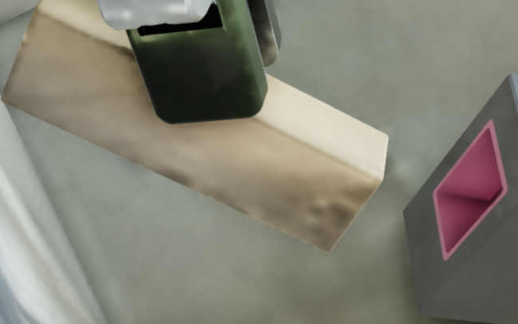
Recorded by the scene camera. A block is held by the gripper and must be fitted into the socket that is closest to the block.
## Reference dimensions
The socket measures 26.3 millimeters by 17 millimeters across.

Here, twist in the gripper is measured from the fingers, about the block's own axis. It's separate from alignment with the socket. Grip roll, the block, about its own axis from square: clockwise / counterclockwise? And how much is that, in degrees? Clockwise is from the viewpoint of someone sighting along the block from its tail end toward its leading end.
2° counterclockwise
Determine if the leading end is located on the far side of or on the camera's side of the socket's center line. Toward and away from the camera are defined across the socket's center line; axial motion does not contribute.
Far side
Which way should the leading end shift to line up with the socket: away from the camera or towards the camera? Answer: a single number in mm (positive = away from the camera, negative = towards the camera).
-4
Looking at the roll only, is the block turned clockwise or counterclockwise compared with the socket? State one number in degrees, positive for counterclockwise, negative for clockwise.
9
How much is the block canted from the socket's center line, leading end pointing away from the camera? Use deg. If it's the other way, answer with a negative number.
-8
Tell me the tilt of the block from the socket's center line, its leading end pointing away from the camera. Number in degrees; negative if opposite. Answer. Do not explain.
-8
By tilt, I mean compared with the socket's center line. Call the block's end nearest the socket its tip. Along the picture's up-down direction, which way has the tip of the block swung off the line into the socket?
Downward
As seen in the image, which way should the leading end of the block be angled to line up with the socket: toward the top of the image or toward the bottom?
top
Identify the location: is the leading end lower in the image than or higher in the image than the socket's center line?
Lower
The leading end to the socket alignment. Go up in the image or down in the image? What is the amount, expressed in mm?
4 mm up
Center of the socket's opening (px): [467, 191]
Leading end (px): [359, 194]
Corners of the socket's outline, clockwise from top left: [488, 126], [503, 190], [446, 254], [435, 192]
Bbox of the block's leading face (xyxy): [329, 134, 390, 254]
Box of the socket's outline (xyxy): [435, 126, 503, 254]
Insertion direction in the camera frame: [0.91, 0.17, 0.37]
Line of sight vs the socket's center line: 62°
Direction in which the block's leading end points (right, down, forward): [0.88, 0.43, 0.23]
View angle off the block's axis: 76°
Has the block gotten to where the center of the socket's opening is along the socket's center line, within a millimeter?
No
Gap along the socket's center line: 24 mm
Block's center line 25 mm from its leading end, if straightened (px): [248, 177]
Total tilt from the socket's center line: 17°
